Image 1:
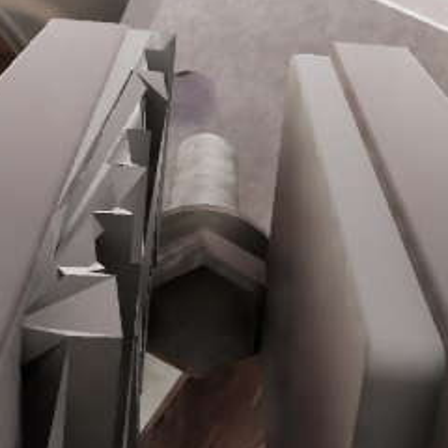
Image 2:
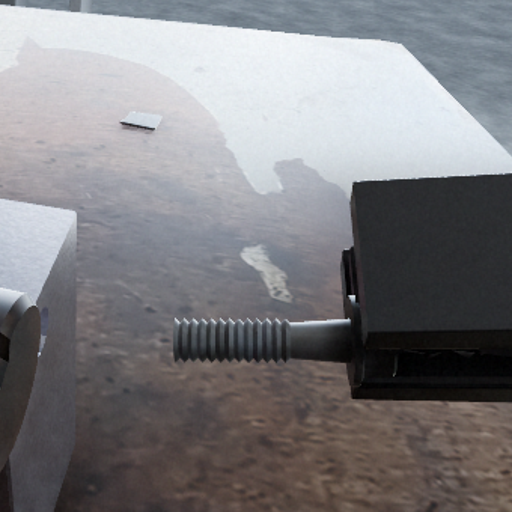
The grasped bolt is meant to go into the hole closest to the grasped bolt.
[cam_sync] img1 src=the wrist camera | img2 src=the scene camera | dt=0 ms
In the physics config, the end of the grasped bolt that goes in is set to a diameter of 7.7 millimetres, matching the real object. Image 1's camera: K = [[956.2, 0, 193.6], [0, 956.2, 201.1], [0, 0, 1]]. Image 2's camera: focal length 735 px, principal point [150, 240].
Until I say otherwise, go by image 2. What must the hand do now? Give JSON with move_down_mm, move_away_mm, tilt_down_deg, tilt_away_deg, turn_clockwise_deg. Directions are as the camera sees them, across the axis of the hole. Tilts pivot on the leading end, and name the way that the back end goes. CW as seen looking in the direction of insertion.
{"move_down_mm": 2.9, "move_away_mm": -0.9, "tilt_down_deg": 10, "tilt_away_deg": 4, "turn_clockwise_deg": 0}
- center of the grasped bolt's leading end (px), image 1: [205, 163]
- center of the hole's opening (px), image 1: [187, 101]
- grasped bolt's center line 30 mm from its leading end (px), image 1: [201, 280]
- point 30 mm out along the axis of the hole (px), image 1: [211, 211]
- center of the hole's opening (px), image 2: [40, 332]
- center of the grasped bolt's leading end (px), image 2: [175, 340]
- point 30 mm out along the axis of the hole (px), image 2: [206, 363]
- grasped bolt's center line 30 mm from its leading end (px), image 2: [349, 341]
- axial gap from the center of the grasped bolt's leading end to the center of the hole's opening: 24.0 mm
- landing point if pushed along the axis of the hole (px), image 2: [45, 316]
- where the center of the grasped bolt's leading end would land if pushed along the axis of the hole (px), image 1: [187, 81]
